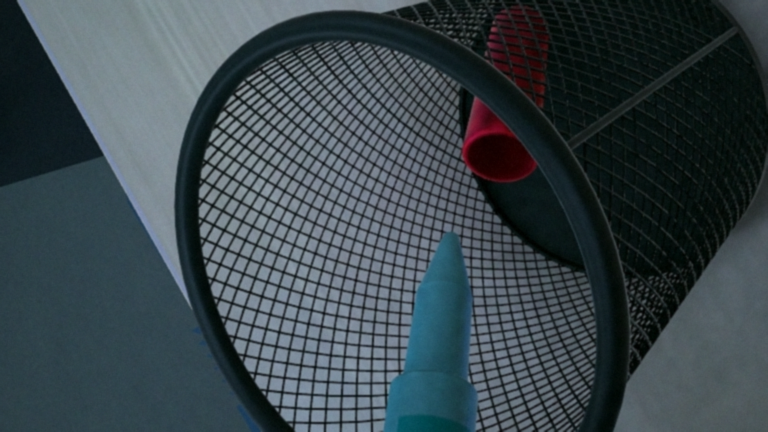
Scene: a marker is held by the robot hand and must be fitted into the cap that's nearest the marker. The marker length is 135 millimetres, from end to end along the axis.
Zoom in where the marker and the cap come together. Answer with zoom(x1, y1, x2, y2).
zoom(310, 30, 630, 350)
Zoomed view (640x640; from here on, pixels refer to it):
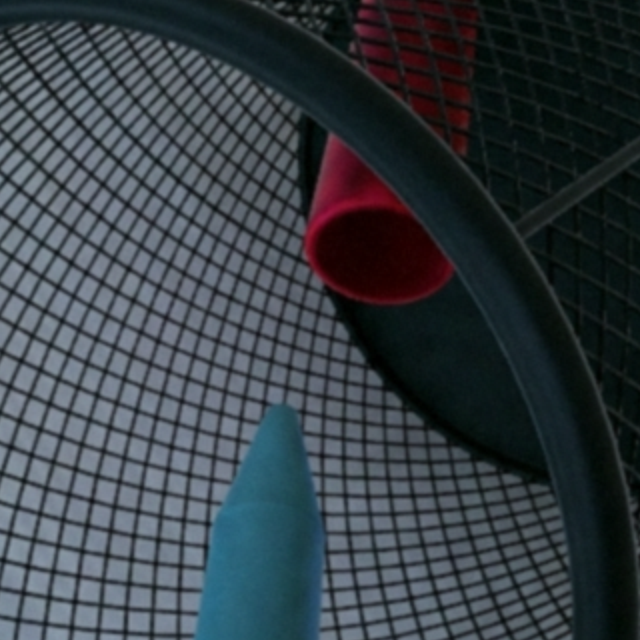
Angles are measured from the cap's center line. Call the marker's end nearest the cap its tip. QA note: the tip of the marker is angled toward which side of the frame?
Left
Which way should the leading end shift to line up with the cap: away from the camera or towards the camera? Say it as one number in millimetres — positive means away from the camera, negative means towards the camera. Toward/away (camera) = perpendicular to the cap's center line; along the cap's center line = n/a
-3.1
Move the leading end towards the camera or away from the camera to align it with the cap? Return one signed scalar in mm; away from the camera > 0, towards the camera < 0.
-3.1
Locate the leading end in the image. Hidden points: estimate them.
[282, 410]
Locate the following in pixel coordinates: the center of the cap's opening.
[379, 255]
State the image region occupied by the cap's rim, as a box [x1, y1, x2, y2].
[315, 209, 444, 298]
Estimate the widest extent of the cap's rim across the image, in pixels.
129 px
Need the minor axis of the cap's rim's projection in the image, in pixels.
88 px
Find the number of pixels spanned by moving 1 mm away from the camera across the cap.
6.4
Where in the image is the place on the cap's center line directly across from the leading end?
[355, 404]
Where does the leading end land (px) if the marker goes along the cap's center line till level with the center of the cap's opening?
[310, 262]
